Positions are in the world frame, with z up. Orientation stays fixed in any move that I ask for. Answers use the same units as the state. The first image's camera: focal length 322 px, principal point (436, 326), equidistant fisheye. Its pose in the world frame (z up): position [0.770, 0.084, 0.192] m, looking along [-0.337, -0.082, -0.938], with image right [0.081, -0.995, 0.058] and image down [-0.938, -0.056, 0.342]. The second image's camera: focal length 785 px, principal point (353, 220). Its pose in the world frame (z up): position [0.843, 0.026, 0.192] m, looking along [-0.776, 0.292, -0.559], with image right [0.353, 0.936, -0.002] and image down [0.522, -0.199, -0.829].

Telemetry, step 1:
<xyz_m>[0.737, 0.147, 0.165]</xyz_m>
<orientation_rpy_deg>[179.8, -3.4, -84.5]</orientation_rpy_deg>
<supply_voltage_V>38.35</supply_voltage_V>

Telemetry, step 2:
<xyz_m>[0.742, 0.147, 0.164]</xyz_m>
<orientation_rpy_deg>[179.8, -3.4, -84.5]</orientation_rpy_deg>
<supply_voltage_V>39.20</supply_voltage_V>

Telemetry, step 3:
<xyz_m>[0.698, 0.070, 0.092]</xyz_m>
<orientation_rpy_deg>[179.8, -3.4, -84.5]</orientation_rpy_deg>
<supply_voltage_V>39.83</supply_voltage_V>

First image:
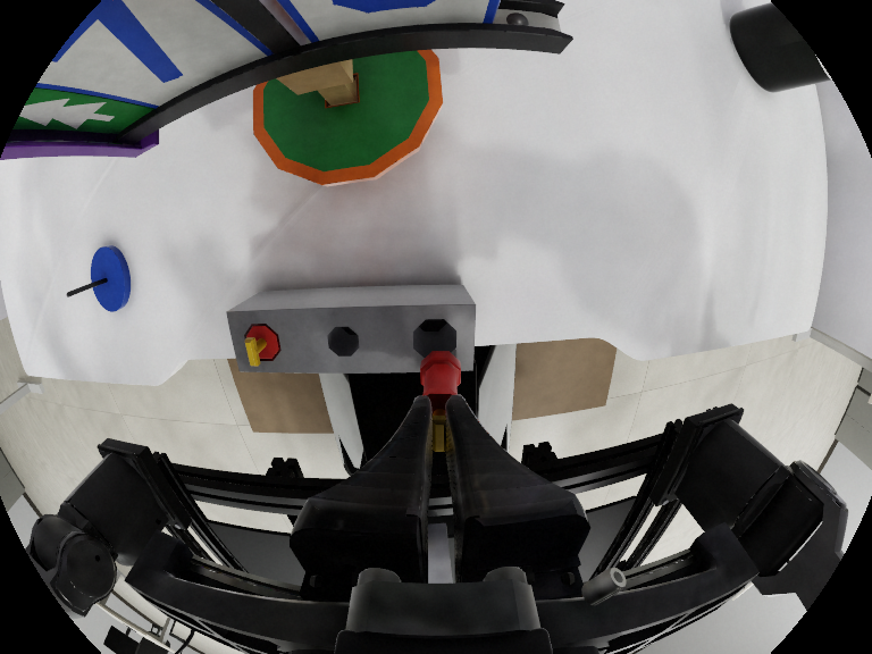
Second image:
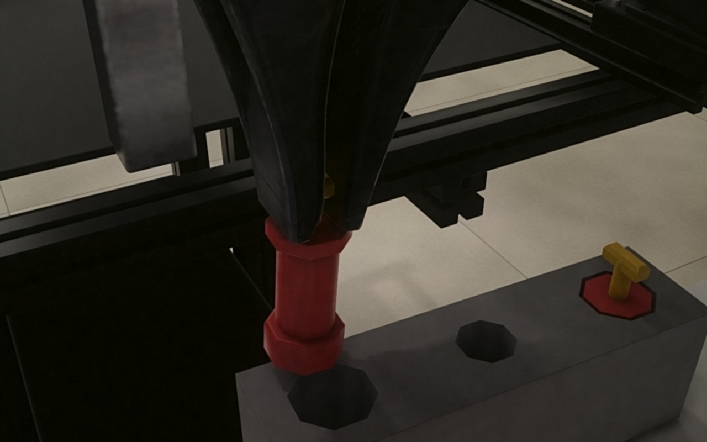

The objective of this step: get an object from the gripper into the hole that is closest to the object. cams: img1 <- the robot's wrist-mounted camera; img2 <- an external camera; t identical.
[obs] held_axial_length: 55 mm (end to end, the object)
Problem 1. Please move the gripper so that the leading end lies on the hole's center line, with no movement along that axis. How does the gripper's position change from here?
[0.013, 0.004, 0.000]

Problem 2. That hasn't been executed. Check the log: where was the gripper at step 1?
[0.737, 0.147, 0.165]

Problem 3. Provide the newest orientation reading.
[179.8, -3.4, -84.5]
